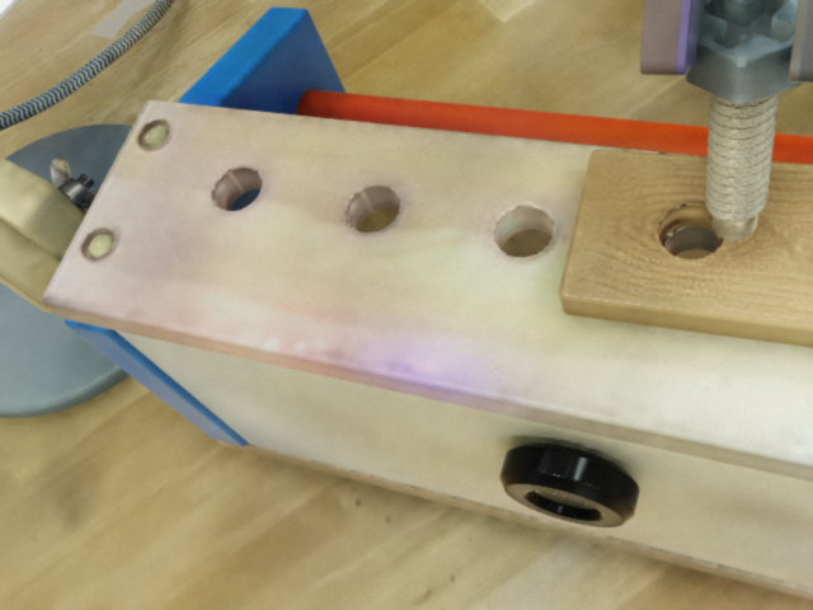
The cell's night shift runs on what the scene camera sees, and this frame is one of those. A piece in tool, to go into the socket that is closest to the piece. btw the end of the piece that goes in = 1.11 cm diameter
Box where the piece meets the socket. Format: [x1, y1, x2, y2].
[523, 40, 813, 330]
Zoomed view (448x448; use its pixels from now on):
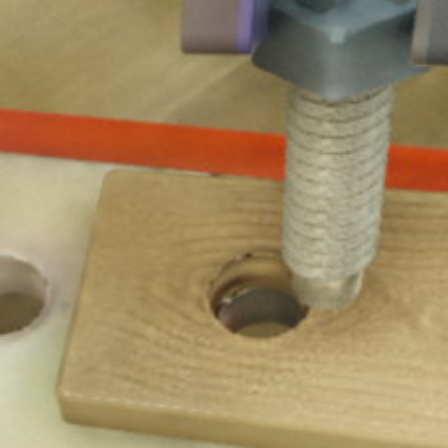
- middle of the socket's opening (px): x=259, y=295
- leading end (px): x=326, y=287
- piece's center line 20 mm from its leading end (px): x=333, y=180
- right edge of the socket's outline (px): x=311, y=297
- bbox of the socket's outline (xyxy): [209, 254, 311, 336]
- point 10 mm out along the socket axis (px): x=261, y=255
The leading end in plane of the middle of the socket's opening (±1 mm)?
no
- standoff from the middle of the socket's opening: 0.83 cm
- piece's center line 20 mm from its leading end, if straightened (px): x=336, y=198
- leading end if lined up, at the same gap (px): x=261, y=262
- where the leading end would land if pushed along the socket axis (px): x=322, y=320
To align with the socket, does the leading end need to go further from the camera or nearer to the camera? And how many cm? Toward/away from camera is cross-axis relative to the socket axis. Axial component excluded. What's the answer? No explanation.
further, 0.37 cm
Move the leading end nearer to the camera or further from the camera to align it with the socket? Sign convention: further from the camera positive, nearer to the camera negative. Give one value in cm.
0.37
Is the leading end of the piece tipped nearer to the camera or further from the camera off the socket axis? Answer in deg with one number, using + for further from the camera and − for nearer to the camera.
-8
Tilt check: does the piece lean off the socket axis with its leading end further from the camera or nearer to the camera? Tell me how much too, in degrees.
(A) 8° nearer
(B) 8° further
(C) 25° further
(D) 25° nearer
A
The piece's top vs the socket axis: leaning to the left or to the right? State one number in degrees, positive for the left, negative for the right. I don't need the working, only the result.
1
